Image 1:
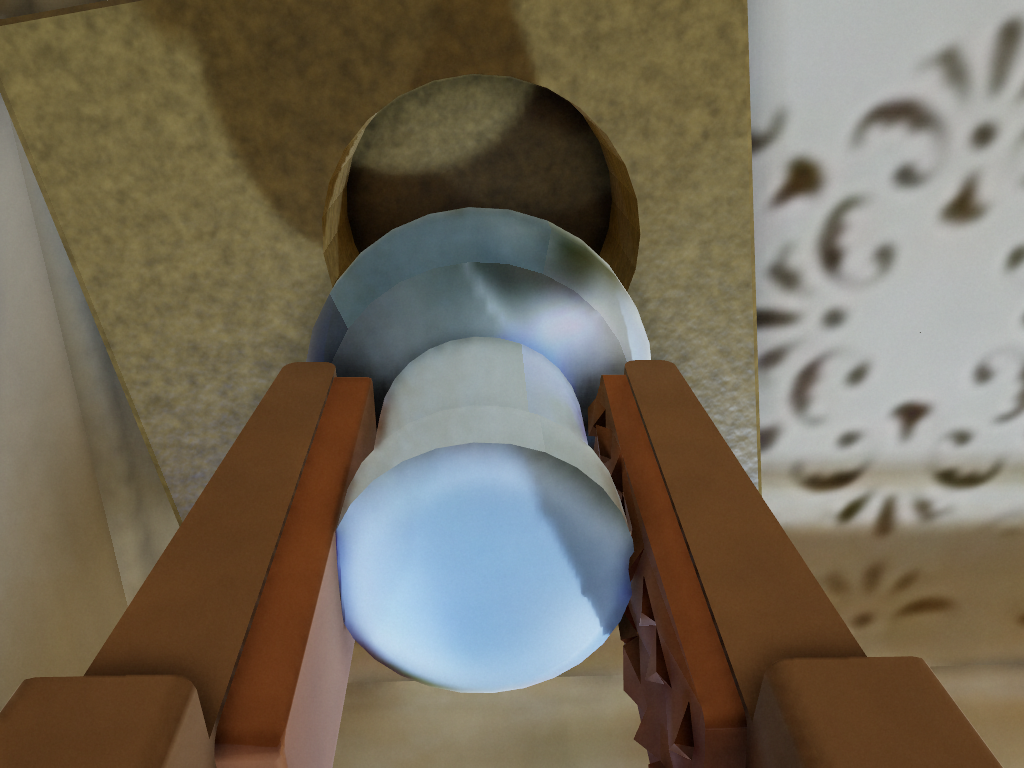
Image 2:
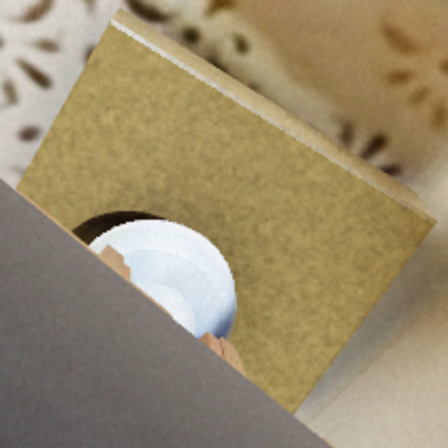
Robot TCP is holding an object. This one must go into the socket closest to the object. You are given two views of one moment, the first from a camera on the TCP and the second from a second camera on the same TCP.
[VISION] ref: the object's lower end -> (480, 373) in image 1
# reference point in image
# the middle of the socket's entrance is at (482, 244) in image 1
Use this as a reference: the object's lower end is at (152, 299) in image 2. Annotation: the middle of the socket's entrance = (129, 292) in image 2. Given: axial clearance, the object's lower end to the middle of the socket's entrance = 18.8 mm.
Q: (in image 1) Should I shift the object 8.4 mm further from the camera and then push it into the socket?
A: Not yet. That move goes the wrong way. Move the object 8.4 mm nearer to the camera. Then guide it straight in.
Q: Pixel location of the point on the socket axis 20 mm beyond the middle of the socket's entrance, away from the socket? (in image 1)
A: (486, 297)
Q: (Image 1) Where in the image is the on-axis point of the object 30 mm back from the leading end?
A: (483, 549)
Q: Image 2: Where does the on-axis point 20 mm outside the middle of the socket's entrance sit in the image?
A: (122, 328)
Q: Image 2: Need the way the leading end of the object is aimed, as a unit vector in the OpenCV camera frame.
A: [0.03, -0.39, 0.92]
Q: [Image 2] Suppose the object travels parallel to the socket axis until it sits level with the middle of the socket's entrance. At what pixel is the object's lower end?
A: (155, 267)
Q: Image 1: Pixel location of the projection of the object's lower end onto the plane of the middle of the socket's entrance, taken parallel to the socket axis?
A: (478, 311)
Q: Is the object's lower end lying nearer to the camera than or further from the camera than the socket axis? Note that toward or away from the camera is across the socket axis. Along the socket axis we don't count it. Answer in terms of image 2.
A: Nearer
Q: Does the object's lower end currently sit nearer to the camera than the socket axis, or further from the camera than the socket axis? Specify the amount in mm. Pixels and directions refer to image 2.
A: Nearer, 6.8 mm
